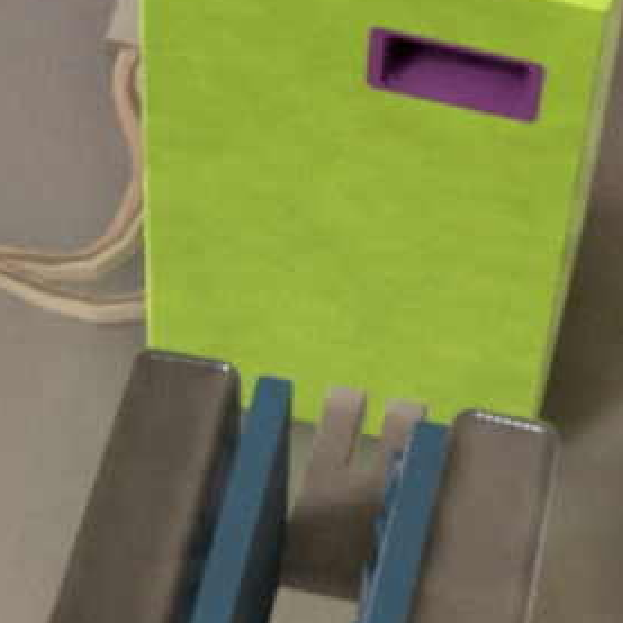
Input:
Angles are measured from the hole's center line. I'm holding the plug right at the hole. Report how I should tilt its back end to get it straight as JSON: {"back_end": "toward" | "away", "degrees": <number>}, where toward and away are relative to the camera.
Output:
{"back_end": "away", "degrees": 3}

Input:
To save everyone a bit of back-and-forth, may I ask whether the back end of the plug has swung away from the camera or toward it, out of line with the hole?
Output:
Toward

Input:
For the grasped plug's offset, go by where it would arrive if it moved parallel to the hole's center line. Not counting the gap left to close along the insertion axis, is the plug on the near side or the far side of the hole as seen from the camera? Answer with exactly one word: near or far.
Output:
far

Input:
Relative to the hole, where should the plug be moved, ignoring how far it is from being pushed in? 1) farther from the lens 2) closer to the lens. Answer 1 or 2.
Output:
2
